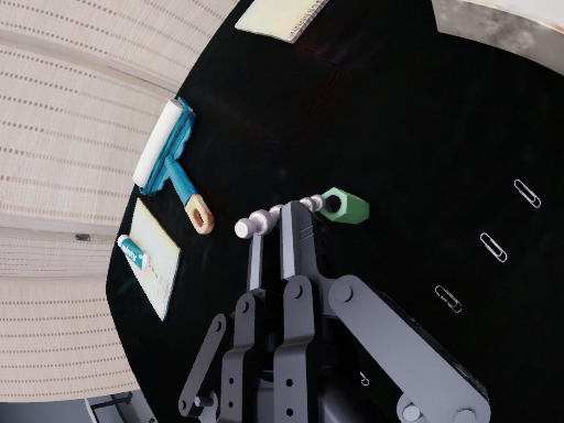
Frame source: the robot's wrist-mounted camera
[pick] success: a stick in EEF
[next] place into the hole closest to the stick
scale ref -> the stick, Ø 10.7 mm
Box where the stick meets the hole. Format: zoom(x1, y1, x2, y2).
zoom(260, 140, 380, 260)
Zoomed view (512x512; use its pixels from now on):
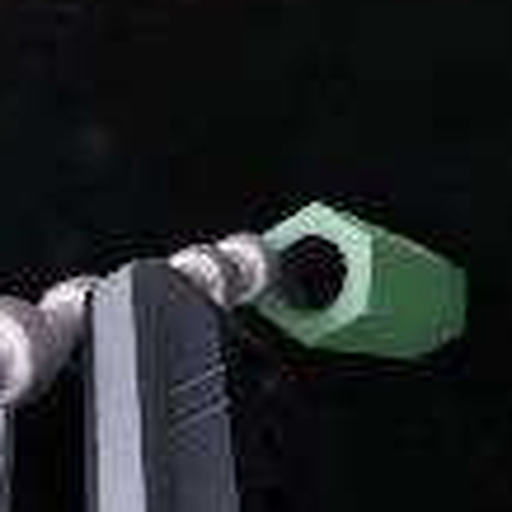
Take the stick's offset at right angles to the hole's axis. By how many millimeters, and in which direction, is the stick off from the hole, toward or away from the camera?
9 mm away from the camera
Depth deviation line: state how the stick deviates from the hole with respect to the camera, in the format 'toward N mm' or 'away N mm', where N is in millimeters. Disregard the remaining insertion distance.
away 9 mm
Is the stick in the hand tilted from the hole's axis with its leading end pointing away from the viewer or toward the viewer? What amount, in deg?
Away, 9°
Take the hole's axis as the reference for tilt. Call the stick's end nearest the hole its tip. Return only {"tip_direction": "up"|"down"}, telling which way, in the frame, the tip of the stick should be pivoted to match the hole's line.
{"tip_direction": "down"}
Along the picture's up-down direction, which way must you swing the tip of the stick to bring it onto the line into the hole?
Downward
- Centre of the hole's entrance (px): [311, 273]
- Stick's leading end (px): [248, 267]
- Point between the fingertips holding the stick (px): [117, 389]
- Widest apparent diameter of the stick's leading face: 71 px
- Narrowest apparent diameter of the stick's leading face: 65 px
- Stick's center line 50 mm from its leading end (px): [82, 326]
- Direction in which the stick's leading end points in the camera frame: [0.49, -0.16, 0.85]
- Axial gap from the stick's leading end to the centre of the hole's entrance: 3 mm
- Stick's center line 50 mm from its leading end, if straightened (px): [41, 218]
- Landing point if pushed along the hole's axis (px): [258, 270]
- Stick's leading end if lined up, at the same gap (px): [301, 270]
